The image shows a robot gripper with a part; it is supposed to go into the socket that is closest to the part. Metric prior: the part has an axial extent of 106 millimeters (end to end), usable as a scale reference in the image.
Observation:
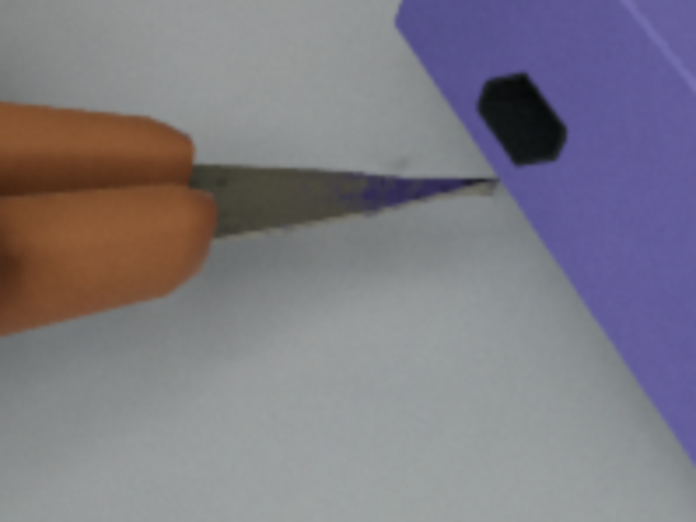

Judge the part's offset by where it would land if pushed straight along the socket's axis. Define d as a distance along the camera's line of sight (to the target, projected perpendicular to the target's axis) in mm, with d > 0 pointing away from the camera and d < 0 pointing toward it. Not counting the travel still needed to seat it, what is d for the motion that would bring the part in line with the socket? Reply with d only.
-3
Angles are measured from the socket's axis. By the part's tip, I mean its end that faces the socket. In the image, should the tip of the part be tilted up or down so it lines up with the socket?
up
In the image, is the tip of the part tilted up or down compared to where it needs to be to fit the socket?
down
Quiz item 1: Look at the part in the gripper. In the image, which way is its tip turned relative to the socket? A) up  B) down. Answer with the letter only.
B
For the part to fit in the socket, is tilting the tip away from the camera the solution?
Yes
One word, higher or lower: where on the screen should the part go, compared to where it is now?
higher
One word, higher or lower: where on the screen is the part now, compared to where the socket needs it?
lower
